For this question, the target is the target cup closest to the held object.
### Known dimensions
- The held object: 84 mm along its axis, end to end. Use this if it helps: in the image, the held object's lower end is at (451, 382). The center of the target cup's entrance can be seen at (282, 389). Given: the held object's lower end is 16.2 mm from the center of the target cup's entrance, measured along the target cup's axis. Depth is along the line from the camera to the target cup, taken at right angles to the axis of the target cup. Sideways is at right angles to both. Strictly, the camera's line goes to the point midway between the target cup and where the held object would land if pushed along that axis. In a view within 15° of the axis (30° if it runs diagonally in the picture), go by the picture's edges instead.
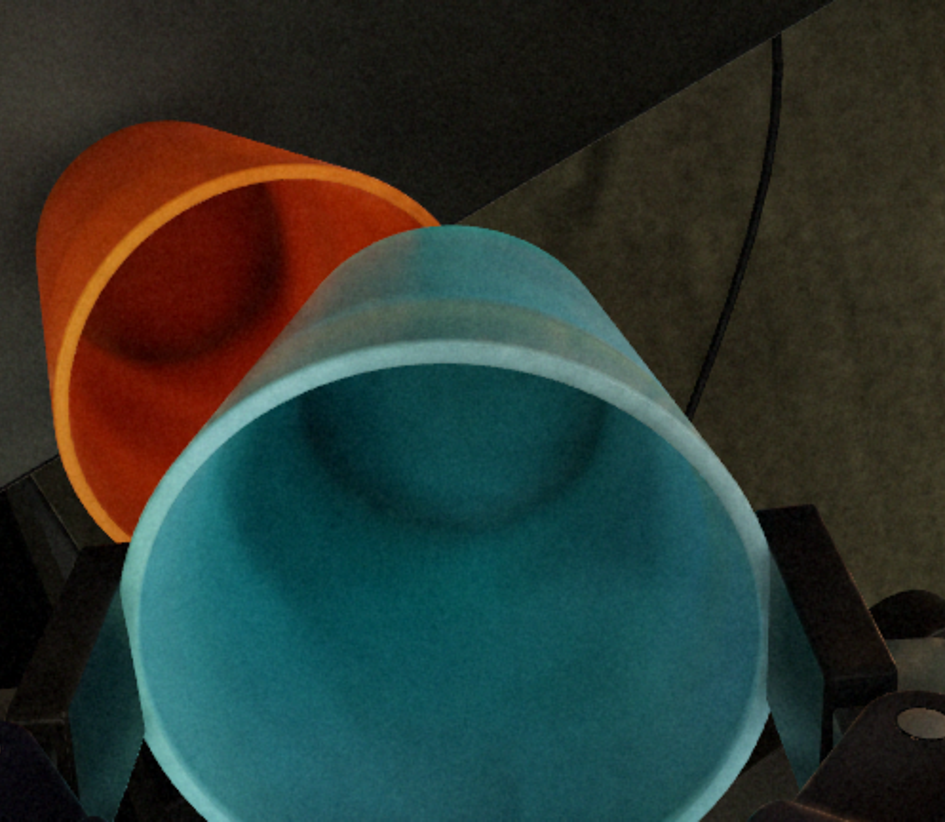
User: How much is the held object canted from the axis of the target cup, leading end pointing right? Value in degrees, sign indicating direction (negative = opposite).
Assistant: 18.0
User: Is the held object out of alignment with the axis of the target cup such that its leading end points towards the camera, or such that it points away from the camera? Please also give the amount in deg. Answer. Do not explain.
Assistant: away, 16.8°
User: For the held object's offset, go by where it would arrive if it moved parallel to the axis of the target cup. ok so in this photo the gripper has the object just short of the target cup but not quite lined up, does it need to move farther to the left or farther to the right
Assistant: farther to the left
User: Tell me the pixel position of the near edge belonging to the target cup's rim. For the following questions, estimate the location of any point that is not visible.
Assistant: (137, 247)
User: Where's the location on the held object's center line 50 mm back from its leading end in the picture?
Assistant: (449, 520)
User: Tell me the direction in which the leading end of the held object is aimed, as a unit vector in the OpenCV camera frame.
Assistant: [0.05, -0.40, 0.92]
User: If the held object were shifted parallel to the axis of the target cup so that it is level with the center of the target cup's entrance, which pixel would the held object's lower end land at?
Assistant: (413, 348)
